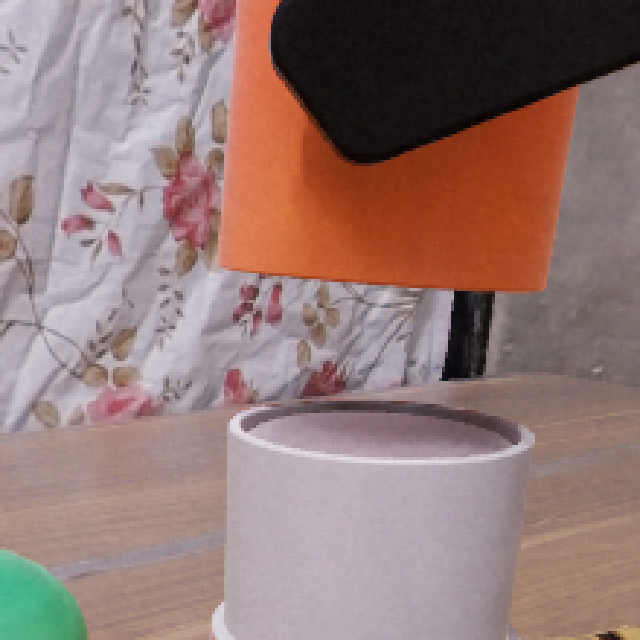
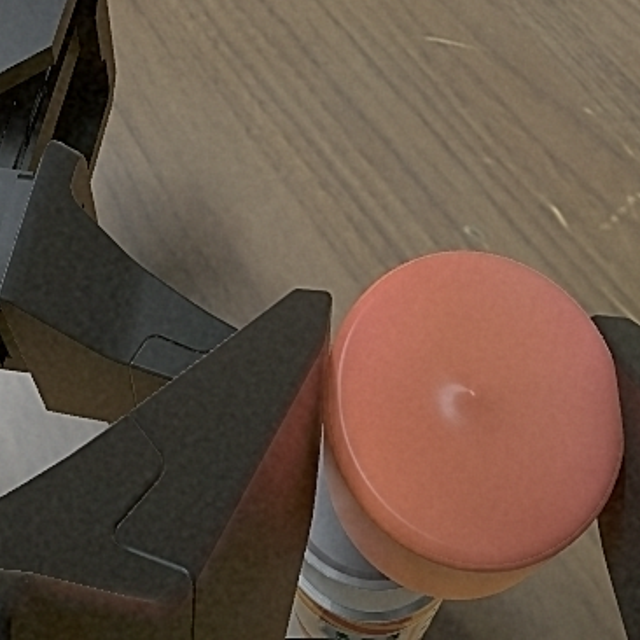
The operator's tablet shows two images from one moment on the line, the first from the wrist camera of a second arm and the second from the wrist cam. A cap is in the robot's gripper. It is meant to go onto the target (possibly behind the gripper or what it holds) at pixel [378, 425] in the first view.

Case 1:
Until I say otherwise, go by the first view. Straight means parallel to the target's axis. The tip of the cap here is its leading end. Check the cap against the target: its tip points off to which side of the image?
Left
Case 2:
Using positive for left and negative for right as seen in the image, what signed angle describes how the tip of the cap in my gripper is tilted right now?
3°
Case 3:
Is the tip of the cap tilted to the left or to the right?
The tip is tilted to the left.
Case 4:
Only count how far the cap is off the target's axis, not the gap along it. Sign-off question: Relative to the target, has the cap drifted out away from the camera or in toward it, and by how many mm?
Out away from the camera, 7.7 mm
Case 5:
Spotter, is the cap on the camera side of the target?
No
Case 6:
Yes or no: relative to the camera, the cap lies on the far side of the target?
Yes
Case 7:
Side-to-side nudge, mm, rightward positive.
1.0 mm
